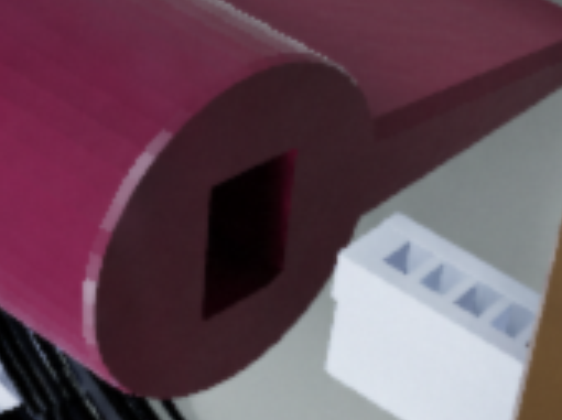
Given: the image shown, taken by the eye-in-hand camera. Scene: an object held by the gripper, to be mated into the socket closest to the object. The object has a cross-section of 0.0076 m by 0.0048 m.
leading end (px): (357, 289)
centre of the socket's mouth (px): (249, 234)
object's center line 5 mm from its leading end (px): (438, 338)
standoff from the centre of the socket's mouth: 0.99 cm
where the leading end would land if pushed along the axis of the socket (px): (210, 199)
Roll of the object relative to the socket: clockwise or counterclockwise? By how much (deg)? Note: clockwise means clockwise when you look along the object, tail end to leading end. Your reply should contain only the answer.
1 degree counterclockwise
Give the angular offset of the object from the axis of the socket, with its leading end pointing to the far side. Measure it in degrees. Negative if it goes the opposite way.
-3
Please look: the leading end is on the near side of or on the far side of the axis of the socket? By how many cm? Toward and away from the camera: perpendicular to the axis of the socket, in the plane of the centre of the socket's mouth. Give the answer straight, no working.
0.48 cm to the near side
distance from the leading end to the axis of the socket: 0.49 cm
